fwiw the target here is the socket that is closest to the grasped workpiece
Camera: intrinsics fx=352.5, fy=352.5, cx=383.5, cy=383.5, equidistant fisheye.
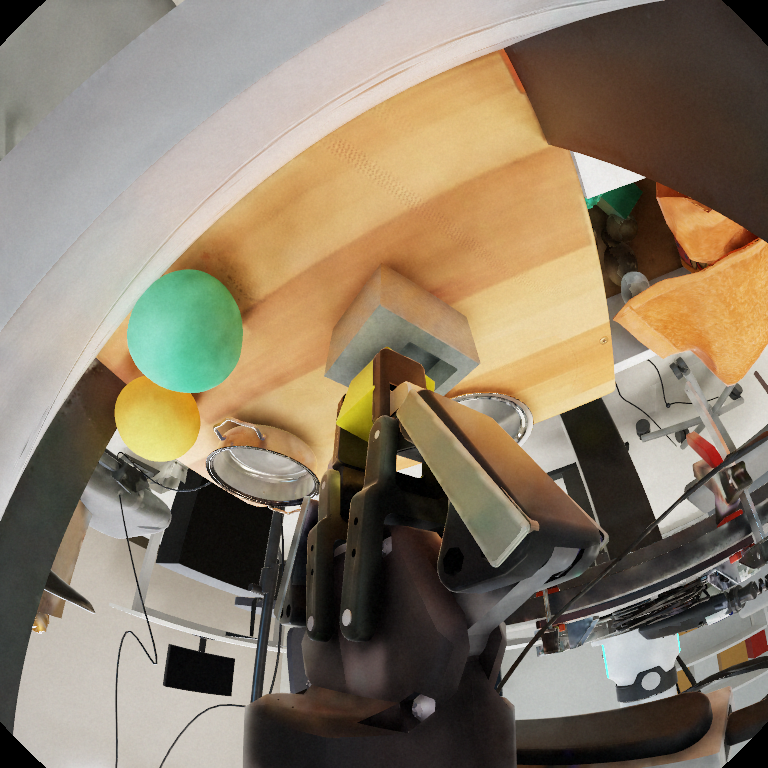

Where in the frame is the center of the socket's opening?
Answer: x=415, y=375

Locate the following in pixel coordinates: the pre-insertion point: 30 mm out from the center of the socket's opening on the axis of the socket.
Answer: x=419, y=422

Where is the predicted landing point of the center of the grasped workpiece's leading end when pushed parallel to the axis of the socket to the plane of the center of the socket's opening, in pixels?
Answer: x=392, y=369

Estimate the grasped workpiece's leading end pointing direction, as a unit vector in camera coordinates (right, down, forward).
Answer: [0.16, -0.63, 0.76]

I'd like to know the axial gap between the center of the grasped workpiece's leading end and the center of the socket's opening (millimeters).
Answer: 8.2

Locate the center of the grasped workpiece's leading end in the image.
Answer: x=392, y=381

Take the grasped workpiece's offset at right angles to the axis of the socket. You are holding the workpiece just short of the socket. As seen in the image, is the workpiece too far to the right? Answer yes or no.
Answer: No

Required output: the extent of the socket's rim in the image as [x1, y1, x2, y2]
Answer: [372, 341, 458, 403]

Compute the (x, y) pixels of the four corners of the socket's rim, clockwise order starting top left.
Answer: x=409, y=341, x=458, y=369, x=420, y=403, x=372, y=380

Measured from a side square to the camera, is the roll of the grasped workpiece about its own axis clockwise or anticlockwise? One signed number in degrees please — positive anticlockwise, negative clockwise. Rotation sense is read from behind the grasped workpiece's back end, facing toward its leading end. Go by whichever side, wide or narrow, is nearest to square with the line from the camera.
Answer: -28.7

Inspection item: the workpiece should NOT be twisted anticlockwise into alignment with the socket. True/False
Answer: False

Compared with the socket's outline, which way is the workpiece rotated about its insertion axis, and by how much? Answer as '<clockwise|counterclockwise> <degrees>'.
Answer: clockwise 3.2

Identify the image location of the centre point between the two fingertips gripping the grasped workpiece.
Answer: x=381, y=384

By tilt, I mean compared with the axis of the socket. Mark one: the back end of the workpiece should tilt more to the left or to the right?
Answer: right

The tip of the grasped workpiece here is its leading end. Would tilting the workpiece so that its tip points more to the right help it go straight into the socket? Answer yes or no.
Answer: no

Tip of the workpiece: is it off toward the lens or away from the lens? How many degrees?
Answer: Away from the lens, 5.8°

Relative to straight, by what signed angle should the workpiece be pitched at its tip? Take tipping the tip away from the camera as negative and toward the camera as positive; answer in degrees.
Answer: +5.8°

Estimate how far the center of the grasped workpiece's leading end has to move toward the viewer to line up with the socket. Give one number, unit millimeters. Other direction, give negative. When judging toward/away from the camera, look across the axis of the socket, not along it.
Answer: -4.6

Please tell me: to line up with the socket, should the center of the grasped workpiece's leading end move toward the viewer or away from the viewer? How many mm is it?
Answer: 4.6 mm away

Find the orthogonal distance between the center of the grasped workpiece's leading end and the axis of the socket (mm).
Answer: 12.2
